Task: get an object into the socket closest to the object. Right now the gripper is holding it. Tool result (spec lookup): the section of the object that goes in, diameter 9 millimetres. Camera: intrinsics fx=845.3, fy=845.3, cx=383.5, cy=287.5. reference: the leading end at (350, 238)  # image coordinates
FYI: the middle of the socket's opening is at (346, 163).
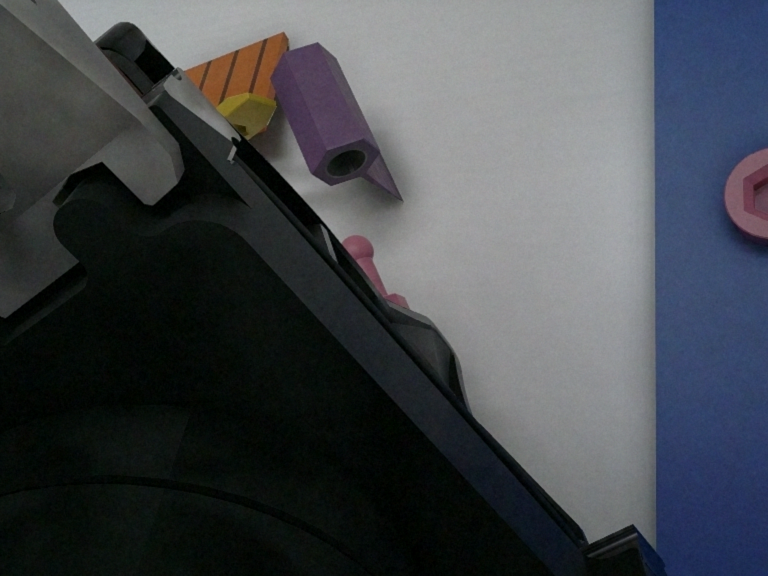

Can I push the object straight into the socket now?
No. Move the object 7.1 mm right and 5.5 mm farther from the camera. Then push it straight in.
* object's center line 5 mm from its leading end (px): (357, 254)
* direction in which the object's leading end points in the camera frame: [-0.37, -0.84, 0.39]
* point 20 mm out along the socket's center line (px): (373, 222)
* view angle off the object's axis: 63°
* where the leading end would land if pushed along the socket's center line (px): (317, 163)
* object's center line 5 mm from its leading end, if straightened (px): (356, 254)
